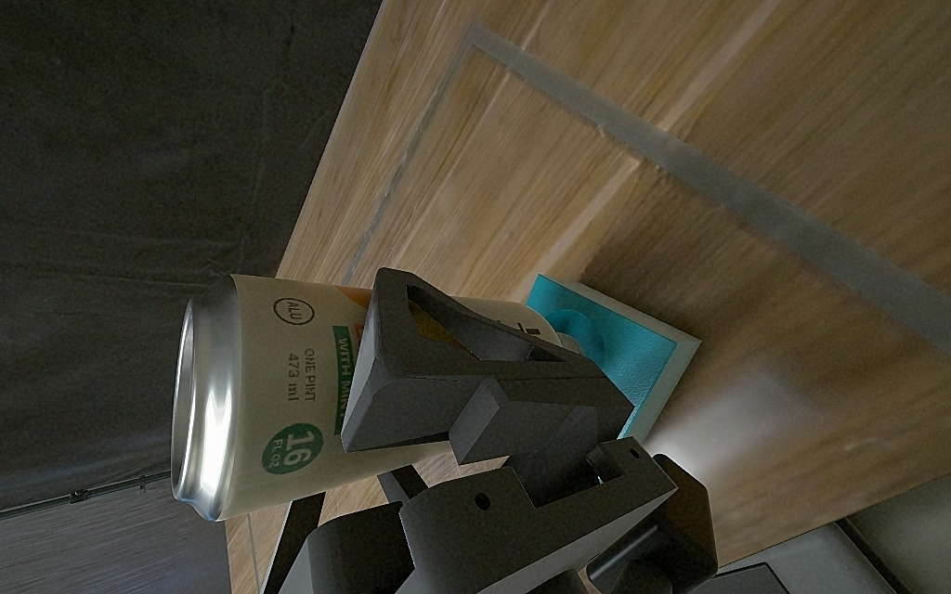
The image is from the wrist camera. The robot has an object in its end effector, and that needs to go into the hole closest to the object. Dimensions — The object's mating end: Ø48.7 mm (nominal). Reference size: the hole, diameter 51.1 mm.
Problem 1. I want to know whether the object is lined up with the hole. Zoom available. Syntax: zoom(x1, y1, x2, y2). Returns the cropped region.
zoom(170, 130, 630, 590)
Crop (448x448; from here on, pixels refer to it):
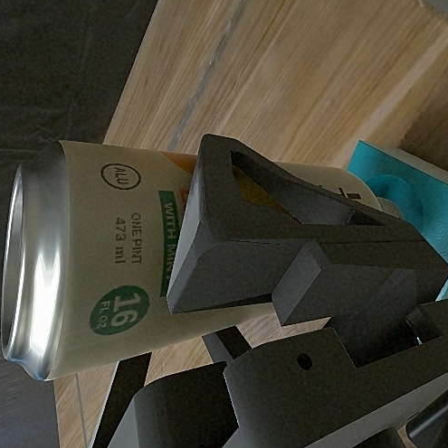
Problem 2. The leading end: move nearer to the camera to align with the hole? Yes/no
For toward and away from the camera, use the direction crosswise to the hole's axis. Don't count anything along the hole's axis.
yes
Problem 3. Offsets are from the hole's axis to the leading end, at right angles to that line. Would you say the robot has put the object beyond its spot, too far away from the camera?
Yes
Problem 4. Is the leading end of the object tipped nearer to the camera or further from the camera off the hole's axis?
nearer
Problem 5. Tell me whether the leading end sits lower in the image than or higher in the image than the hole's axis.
lower
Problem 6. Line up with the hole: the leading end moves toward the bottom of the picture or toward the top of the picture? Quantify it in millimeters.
up, 6.0 mm
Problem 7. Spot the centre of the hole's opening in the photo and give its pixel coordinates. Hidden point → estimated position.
(384,214)
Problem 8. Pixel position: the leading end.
(381,224)
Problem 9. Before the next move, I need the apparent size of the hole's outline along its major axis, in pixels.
81 px
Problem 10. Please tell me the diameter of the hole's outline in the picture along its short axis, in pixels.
71 px
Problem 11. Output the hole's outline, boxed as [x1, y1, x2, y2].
[351, 174, 423, 254]
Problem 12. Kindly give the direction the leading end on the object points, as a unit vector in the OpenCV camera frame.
[0.73, 0.08, 0.68]
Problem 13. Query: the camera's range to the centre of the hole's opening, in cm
22.8 cm
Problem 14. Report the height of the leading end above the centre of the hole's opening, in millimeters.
1.5 mm
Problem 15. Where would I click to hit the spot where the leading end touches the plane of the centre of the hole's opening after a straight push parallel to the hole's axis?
(383,224)
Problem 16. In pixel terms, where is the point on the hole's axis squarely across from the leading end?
(383,214)
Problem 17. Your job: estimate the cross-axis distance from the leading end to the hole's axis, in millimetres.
6.4 mm
